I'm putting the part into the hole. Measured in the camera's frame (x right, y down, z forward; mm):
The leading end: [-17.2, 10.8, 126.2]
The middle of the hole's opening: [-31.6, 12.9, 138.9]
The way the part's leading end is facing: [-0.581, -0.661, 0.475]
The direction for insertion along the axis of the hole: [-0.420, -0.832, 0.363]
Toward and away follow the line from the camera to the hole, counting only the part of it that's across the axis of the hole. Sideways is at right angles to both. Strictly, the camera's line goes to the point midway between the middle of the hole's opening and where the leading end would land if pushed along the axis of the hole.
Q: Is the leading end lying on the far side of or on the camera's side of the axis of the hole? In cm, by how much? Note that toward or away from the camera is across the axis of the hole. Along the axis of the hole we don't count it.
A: 1.28 cm to the camera's side
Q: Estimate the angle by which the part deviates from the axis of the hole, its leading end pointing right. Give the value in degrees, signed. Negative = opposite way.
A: -11
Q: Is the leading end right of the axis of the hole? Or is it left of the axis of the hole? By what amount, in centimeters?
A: 1.12 cm right
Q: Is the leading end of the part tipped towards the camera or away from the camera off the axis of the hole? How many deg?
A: 10° away
